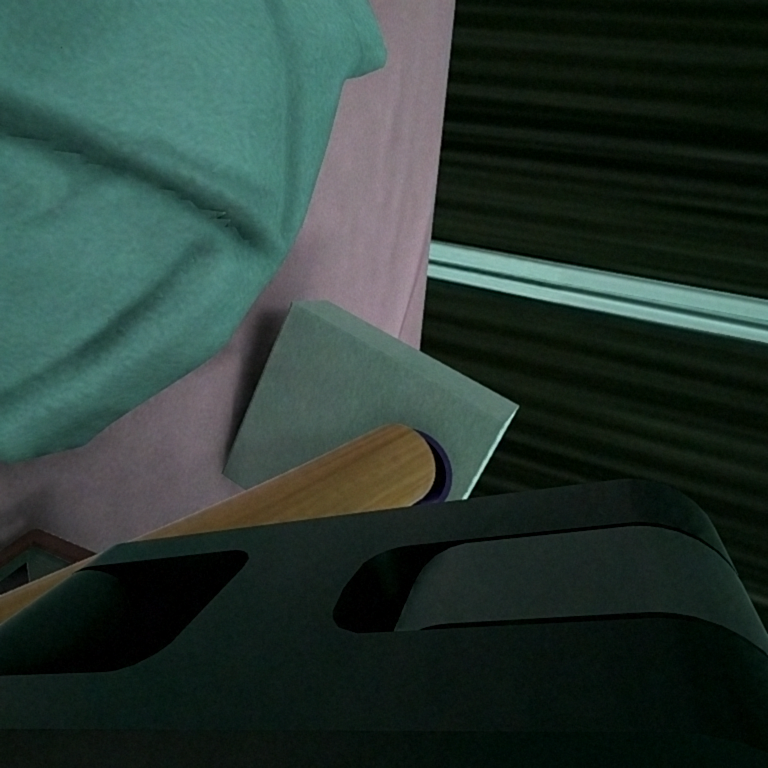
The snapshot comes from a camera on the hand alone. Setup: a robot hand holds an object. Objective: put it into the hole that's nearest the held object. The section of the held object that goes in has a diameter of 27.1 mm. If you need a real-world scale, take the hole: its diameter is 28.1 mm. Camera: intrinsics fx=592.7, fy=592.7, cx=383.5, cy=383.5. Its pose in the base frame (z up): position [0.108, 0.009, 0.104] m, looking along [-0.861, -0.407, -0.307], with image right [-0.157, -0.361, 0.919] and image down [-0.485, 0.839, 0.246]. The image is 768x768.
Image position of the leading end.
[400, 461]
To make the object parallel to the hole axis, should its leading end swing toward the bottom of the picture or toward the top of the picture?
Down
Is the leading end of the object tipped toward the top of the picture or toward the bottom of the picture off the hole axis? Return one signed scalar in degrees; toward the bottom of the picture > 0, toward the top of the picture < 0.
-3
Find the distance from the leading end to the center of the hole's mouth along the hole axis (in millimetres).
14.2
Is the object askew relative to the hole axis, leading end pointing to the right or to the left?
Right
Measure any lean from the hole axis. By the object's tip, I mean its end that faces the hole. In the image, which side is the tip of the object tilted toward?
Right
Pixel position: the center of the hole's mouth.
[407, 472]
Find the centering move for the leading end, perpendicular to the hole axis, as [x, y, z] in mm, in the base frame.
[-5.2, 6.6, -0.5]
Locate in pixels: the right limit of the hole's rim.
[446, 476]
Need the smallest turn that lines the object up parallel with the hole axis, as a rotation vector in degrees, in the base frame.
[6, -8, -5]
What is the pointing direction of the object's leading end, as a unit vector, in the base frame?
[-0.71, -0.68, 0.18]
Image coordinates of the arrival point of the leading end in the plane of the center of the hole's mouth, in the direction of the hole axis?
[413, 451]
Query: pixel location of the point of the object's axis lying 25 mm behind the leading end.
[359, 486]
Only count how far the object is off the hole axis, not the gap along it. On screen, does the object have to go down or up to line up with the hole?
Down
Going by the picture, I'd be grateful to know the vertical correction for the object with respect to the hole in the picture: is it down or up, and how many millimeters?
Down, 8.1 mm
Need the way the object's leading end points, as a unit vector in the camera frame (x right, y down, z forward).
[0.52, -0.18, 0.84]
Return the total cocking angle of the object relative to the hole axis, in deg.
11
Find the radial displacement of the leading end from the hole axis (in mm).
8.4
